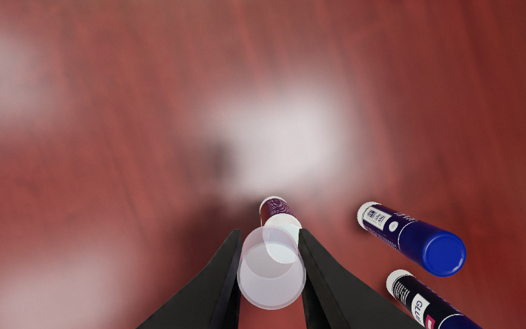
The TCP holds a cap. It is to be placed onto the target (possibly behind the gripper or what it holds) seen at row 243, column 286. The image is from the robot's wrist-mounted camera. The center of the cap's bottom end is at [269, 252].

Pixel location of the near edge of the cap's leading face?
[262, 226]

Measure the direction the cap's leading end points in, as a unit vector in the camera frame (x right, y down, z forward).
[0.00, -0.03, 1.00]

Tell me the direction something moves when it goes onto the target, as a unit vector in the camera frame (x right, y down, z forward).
[-0.04, -0.04, 1.00]

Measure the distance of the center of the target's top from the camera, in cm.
15.9 cm

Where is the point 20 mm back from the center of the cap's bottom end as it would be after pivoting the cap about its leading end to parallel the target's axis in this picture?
[273, 271]

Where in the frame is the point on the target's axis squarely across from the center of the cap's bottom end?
[293, 262]

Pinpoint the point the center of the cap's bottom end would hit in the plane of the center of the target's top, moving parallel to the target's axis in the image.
[266, 235]

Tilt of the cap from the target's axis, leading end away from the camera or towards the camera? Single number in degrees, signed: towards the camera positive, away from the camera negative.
-1

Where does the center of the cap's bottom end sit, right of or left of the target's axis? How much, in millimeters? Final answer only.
Left, 9 mm

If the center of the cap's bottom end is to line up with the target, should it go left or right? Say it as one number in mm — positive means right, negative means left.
9

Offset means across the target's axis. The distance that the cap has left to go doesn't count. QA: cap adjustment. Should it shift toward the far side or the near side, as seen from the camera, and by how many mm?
Far side, 7 mm

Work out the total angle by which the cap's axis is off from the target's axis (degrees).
2°
